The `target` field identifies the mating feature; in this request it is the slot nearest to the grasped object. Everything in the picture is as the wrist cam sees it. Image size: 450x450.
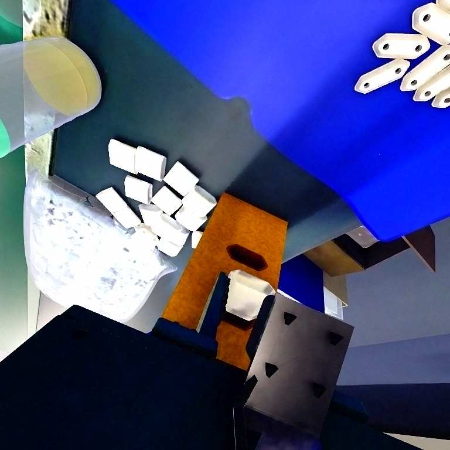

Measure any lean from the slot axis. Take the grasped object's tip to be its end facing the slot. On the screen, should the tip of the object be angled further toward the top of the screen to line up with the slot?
Yes
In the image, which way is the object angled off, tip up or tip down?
Tip down
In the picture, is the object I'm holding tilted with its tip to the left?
Yes
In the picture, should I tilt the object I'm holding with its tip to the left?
No
